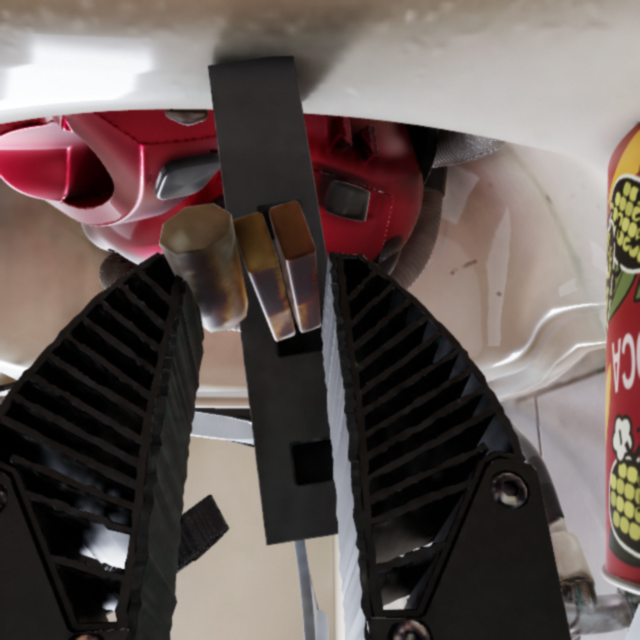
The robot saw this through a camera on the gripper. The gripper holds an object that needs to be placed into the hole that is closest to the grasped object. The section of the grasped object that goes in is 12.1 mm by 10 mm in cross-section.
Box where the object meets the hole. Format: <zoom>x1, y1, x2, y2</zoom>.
<zoom>230, 250, 360, 380</zoom>
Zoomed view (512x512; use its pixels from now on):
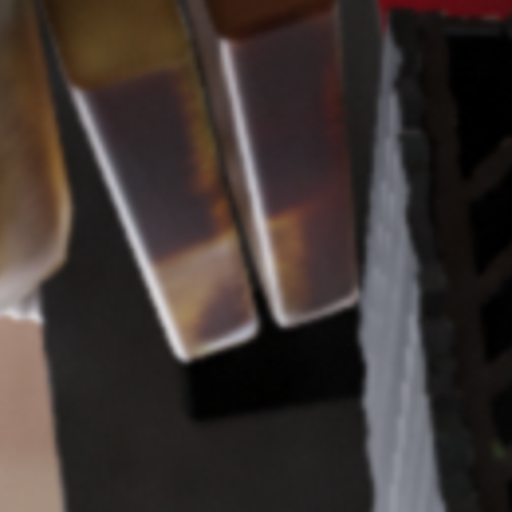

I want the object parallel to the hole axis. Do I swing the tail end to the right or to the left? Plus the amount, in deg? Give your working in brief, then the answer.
Leading end at (246, 262)
30 mm back along its center line: (213, 112)
If it were straight, that would be at (202, 105)
The difference has a component of 10.5 px to the right
At about 19.53 px/mm, that's 10.5 / 19.53 = 0.5 mm
Its tail end leans asin(0.5 / 30) = 1° that way, so its leading end points to the left
Final answer: left, 1 deg

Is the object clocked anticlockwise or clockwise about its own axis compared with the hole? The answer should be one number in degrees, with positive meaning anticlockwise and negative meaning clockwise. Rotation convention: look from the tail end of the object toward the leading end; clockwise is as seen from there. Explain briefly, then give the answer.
Across its leading end, its midline runs from (154, 293) to (337, 232)
Matched to the hole, that would run from (150, 277) to (341, 248)
So it's rolled about 10° anticlockwise
Final answer: 10

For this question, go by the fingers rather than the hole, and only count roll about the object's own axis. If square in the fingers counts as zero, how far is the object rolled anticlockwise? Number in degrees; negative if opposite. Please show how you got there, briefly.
Across its leading end, its midline runs from (154, 293) to (337, 232)
Square in the fingers, that would run from (150, 264) to (342, 260)
So it's rolled about 18° anticlockwise
Final answer: 18

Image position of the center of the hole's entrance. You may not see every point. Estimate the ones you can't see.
(268, 330)

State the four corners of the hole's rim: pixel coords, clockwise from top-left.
(163, 267), (350, 238), (375, 393), (184, 423)

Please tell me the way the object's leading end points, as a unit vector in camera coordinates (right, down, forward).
[0.01, 0.25, 0.97]

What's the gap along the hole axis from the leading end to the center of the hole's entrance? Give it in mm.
Can't tell exactly from nearly end-on: roughly 8 to 26 mm. A side view would settle it.

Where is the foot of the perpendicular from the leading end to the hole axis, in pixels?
(249, 260)

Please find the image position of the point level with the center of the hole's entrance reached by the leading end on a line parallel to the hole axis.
(265, 331)

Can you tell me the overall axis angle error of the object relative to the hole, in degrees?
1 deg
